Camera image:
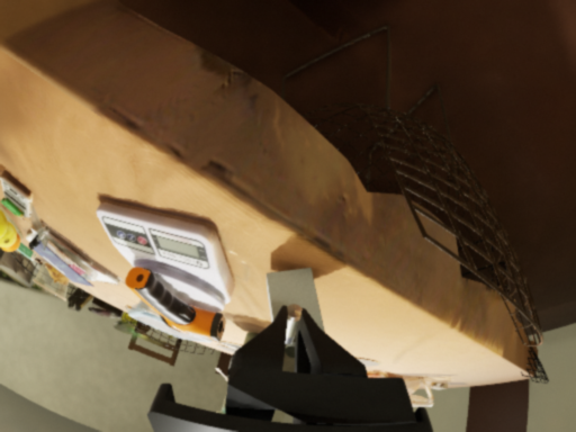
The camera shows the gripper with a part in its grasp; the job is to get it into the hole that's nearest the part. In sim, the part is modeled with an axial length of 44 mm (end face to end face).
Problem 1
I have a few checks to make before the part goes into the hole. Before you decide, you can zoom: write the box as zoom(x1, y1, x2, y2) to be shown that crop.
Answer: zoom(220, 280, 340, 400)
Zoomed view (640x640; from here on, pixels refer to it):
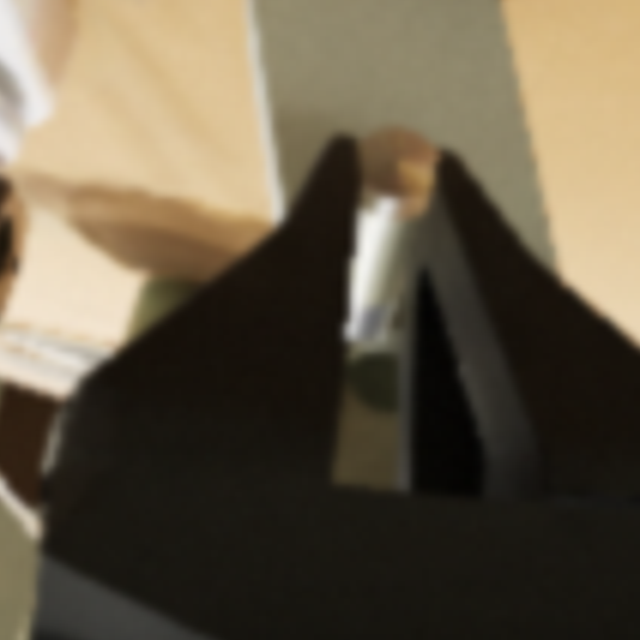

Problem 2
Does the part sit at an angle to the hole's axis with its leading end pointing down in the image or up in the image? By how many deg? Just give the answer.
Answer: Down, 13°

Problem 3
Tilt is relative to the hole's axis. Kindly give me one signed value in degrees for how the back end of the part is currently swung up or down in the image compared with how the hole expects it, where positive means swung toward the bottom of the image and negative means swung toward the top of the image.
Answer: -13°

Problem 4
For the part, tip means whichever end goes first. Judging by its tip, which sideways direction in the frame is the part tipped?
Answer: Left

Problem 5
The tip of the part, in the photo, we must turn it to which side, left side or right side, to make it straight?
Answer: right

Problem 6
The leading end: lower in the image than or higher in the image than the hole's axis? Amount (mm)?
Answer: Higher, 3.5 mm

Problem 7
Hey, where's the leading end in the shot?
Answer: (354, 313)

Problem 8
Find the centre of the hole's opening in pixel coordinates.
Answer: (390, 371)

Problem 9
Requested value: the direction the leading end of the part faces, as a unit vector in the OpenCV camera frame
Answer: [-0.11, 0.73, 0.68]

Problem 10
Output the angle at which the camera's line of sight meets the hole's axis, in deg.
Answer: 9°

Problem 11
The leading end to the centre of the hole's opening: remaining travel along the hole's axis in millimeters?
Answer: Unclear when looking along the axis: roughly 14 to 40 mm. A side view would settle it.

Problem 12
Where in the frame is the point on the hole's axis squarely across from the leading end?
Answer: (411, 338)

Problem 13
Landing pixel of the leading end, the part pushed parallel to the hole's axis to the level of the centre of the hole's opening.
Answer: (340, 350)

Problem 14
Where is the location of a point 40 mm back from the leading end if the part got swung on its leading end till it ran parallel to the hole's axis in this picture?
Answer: (375, 256)

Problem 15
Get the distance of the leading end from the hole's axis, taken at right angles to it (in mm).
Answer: 8.6 mm
